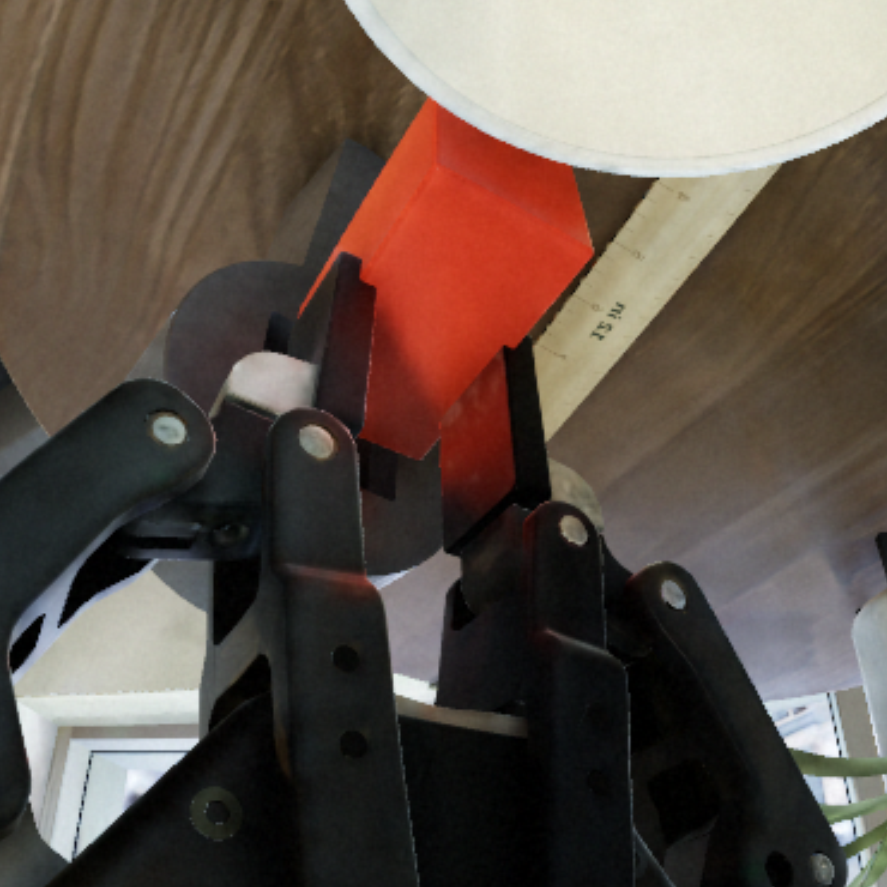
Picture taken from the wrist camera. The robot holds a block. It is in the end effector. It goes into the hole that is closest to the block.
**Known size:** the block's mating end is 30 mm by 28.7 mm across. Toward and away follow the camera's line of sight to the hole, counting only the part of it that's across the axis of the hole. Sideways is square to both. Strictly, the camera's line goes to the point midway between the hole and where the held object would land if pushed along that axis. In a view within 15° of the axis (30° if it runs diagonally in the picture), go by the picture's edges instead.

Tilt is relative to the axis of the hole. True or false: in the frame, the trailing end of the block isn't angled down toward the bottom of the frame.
True
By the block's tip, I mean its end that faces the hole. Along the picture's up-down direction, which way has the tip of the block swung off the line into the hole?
Downward
